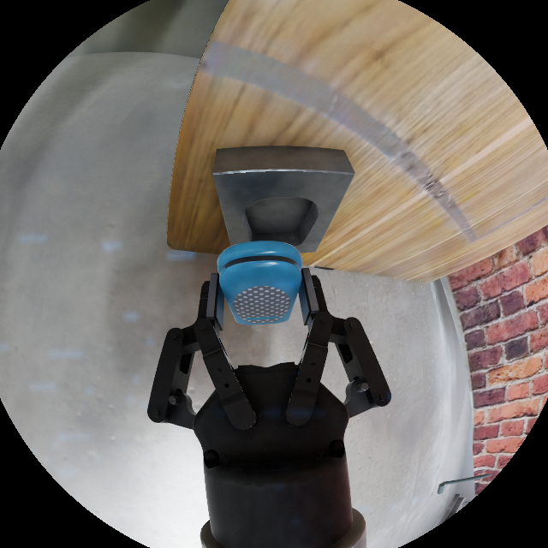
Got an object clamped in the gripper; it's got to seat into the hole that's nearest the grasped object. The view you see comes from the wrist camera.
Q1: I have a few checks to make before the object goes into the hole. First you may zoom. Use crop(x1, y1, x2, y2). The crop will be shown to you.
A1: crop(140, 160, 360, 380)
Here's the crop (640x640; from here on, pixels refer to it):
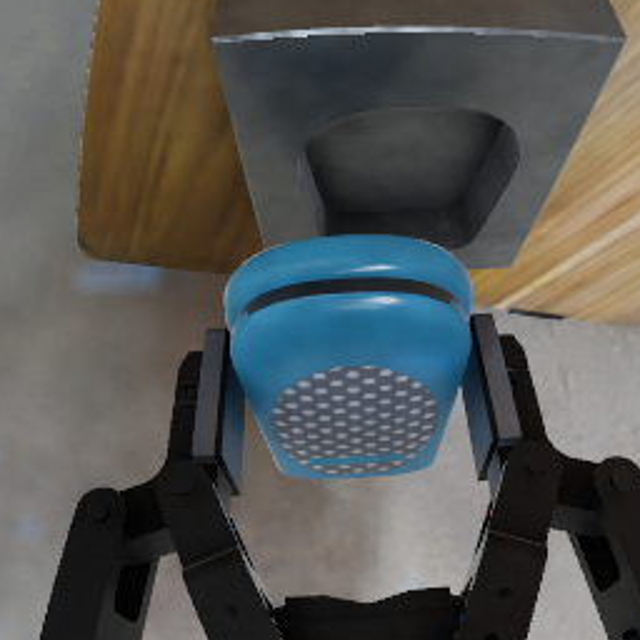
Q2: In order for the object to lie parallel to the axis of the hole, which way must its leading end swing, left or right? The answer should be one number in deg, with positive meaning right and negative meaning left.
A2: 0.0
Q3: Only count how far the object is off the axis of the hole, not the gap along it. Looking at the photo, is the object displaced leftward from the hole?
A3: Yes
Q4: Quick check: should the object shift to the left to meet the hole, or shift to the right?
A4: It should shift to the right.
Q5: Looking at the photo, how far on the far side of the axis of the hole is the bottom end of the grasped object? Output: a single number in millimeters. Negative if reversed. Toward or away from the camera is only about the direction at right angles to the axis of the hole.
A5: -1.8
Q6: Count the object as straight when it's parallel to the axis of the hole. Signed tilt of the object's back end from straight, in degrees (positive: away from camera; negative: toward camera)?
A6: -10.1°
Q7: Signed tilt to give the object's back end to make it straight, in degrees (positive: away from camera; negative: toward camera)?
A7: +10.1°
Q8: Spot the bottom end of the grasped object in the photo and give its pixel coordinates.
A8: (348, 324)
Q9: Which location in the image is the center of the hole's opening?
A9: (406, 193)
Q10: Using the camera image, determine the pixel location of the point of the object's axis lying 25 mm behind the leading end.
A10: (354, 414)
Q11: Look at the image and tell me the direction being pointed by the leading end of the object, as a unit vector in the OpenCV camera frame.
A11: [-0.08, -0.86, 0.50]
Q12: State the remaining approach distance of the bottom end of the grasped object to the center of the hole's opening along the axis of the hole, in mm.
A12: 39.0 mm
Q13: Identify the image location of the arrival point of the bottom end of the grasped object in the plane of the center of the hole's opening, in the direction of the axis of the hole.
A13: (340, 196)
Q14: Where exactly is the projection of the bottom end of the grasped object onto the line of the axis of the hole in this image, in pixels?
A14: (421, 320)
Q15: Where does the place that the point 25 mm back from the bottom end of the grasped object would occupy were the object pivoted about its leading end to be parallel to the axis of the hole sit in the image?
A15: (355, 419)
